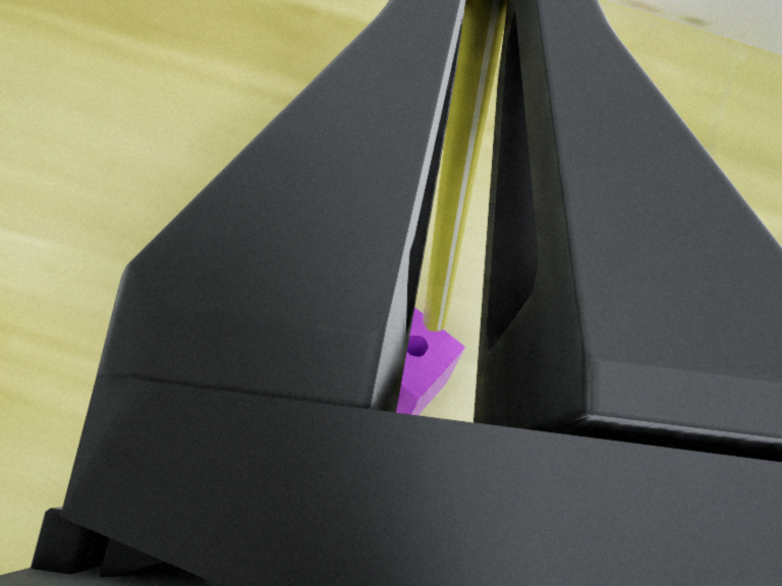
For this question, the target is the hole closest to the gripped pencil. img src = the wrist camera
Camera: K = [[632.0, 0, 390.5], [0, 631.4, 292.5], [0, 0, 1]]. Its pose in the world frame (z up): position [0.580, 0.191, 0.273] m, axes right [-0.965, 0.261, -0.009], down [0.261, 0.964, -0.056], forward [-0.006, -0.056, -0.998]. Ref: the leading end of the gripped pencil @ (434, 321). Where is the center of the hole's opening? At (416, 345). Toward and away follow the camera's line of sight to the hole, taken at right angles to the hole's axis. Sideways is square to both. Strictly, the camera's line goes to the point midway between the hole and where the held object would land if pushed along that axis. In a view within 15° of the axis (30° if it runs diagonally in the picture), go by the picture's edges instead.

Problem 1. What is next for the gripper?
Tilt the gripped pencil's back end 6° to the right and 5° further from the camera, pivoting on its leading end. Shift the gripped pencil 0.3 cm to the left and 0.4 cm further from the camera. Then guide it straight in.
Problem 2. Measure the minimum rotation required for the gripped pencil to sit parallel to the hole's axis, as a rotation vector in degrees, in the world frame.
[1, -7, -3]
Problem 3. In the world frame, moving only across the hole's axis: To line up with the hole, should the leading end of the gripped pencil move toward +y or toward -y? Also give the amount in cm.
0.5 cm -y
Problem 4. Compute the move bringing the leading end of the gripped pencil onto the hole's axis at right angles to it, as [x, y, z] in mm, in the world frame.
[0.0, -4.7, -2.2]
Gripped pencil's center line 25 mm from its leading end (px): (440, 281)
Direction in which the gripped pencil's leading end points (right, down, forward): [-0.01, 0.49, 0.87]
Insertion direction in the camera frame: [-0.14, 0.52, 0.84]
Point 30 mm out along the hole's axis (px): (432, 303)
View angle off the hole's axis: 29°
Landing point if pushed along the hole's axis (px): (419, 358)
